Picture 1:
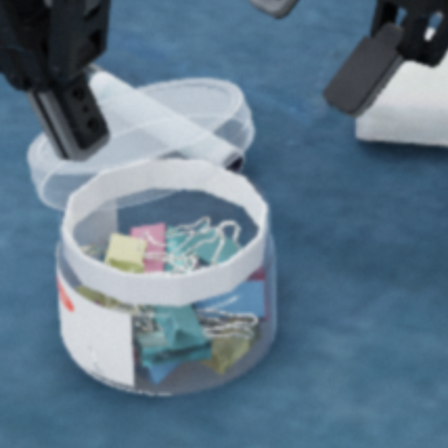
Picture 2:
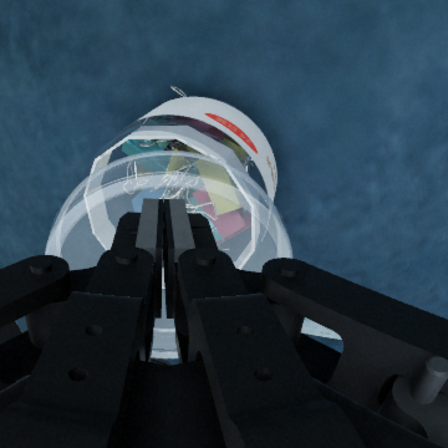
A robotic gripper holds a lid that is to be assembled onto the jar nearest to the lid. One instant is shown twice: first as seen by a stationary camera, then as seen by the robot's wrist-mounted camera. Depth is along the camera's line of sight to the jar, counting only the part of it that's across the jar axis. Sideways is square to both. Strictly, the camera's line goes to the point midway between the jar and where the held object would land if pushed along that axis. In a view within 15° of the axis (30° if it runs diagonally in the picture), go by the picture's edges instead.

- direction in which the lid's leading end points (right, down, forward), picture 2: [-0.01, -0.36, 0.93]
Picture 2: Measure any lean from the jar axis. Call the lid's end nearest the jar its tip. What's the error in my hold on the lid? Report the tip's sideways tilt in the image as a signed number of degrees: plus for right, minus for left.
-18°
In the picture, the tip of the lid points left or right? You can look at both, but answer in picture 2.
left
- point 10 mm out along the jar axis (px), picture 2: (155, 233)
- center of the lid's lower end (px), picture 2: (168, 257)
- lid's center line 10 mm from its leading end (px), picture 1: (140, 142)
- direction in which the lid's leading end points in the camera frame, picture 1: [0.25, 0.90, 0.37]
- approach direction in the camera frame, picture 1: [-0.02, 0.81, 0.58]
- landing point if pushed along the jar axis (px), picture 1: (148, 204)
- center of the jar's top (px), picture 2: (163, 222)
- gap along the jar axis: 24 mm
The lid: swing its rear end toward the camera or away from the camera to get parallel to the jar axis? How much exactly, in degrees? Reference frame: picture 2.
10° away
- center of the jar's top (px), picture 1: (164, 216)
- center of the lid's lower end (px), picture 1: (146, 162)
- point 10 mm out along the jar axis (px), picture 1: (164, 198)
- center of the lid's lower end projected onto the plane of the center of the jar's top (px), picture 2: (185, 229)
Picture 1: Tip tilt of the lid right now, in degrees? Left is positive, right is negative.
-14°
